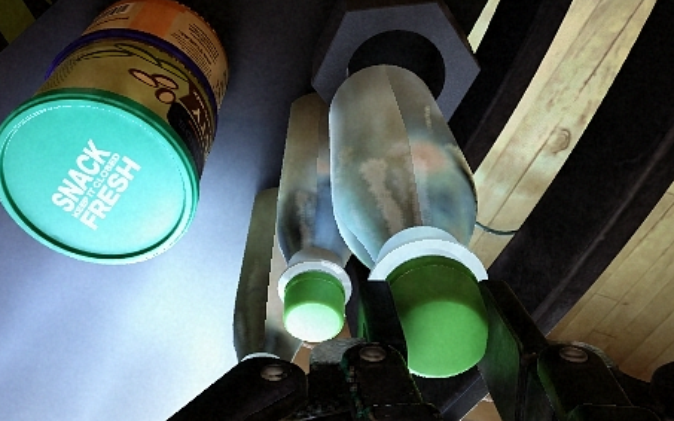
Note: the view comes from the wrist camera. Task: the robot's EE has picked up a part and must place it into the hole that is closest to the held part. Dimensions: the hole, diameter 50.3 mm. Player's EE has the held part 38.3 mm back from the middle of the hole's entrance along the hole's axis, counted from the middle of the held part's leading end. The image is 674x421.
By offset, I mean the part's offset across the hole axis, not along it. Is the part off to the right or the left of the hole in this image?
The left
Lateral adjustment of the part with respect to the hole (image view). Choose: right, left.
Right
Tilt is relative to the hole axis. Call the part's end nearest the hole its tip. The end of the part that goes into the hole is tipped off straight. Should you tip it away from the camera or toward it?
toward
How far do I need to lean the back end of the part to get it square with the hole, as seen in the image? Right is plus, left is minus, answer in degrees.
-3°
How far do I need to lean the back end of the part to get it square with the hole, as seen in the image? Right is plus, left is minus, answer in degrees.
-3°
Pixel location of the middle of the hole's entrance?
(395, 77)
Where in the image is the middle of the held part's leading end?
(382, 116)
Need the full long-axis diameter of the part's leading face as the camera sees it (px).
107
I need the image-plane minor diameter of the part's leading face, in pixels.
100
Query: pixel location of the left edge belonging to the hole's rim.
(346, 86)
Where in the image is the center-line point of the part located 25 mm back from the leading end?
(387, 135)
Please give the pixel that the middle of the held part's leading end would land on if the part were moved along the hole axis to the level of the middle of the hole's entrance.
(377, 81)
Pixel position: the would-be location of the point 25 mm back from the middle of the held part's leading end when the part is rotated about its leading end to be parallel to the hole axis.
(385, 144)
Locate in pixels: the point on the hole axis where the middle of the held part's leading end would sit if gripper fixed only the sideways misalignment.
(402, 112)
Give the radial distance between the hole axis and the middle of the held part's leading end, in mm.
9.2
